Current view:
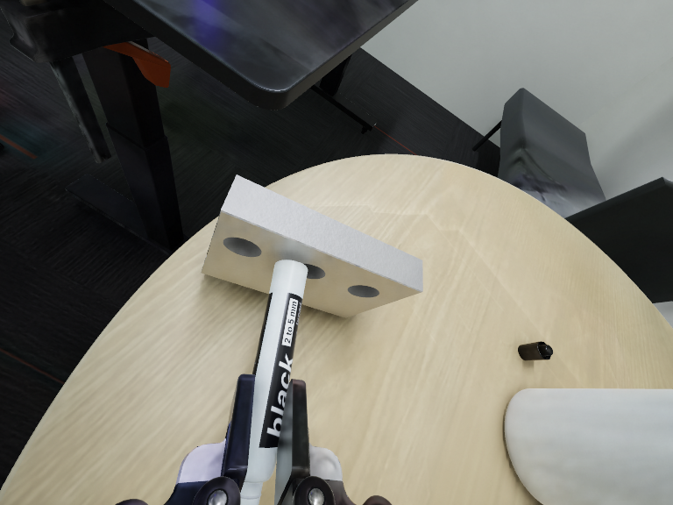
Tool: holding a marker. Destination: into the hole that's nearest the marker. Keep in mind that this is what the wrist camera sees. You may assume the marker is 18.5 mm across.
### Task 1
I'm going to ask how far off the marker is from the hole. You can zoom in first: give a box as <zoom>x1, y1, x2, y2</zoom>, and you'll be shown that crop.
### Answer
<zoom>190, 200, 410, 420</zoom>
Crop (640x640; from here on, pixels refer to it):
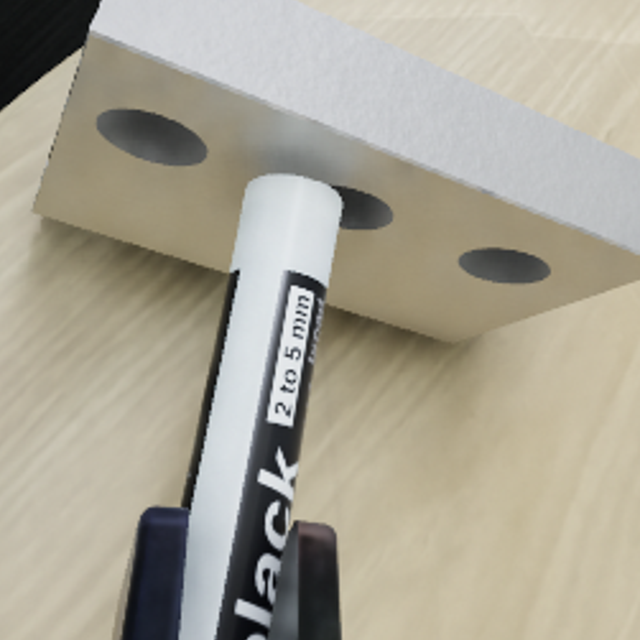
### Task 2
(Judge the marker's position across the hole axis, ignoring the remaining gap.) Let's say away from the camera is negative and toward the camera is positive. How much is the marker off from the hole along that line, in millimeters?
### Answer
+9.5 mm
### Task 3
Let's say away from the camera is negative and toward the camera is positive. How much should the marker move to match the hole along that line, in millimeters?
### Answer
-9.5 mm
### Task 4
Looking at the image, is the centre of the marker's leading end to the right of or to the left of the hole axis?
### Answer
left
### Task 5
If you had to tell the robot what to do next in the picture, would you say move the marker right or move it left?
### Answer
I'd say move it right.
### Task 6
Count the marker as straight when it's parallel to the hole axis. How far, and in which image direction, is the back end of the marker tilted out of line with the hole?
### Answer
3° to the right
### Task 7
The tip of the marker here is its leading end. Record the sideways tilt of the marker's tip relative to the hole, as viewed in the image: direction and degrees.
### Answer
Left, 3°
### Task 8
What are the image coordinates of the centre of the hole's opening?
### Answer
(343, 208)
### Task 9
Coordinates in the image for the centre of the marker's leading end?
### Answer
(294, 195)
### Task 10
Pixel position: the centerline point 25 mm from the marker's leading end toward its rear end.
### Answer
(271, 323)
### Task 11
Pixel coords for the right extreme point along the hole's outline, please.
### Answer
(393, 219)
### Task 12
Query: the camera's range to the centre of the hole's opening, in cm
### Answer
16.5 cm
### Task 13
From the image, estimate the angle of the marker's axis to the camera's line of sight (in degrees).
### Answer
66
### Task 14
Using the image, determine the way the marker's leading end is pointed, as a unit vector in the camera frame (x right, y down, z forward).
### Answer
[0.09, -0.88, 0.47]
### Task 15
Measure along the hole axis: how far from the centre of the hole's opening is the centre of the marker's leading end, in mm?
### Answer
3.7 mm
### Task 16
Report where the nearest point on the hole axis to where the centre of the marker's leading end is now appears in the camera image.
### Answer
(340, 225)
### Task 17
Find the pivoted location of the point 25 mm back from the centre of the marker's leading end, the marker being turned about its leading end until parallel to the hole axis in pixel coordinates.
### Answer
(262, 321)
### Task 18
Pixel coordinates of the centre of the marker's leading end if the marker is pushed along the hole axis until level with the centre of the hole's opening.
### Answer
(299, 178)
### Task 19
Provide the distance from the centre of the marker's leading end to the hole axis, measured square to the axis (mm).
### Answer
13.8
